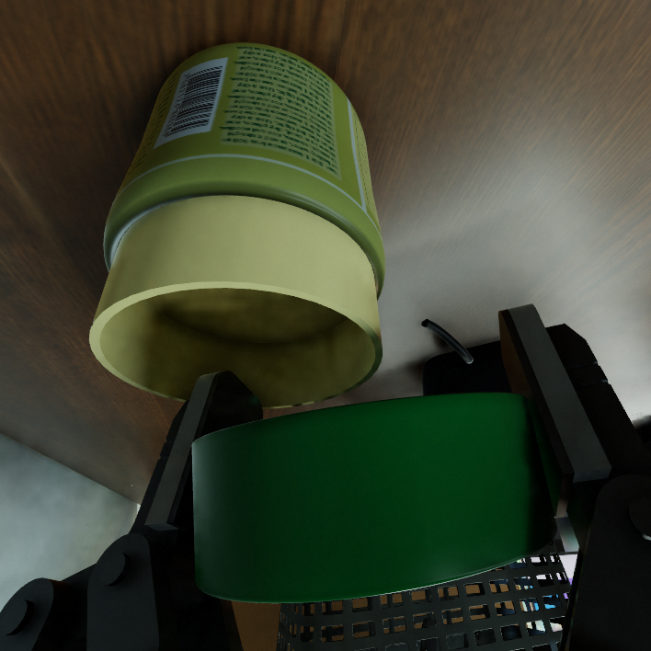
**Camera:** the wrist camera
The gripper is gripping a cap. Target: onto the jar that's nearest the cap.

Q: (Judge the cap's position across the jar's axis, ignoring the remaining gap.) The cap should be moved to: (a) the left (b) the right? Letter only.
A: a
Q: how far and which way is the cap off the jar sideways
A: 25.2 mm right
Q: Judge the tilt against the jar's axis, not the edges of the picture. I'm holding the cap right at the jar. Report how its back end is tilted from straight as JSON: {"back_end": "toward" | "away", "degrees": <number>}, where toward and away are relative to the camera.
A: {"back_end": "away", "degrees": 10}
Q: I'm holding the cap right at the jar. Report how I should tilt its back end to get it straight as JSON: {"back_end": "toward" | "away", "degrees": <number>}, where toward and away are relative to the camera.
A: {"back_end": "toward", "degrees": 10}
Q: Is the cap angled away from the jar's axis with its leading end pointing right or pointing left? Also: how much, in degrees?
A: 5° left
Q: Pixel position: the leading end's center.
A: (362, 427)
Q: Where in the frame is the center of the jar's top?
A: (249, 364)
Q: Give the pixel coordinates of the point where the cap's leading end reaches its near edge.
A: (401, 397)
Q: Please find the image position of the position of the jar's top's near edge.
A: (225, 280)
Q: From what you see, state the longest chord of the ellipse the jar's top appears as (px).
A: 294
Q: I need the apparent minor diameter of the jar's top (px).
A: 127
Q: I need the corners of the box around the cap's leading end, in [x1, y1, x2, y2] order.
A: [192, 391, 526, 449]
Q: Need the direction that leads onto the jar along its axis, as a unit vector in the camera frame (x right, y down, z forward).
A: [-0.08, -0.86, 0.50]
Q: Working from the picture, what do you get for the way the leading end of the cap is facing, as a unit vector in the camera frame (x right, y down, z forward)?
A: [-0.13, -0.93, 0.33]
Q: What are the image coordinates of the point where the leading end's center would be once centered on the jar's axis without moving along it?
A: (243, 431)
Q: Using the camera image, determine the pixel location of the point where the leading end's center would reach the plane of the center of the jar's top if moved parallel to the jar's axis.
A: (358, 363)
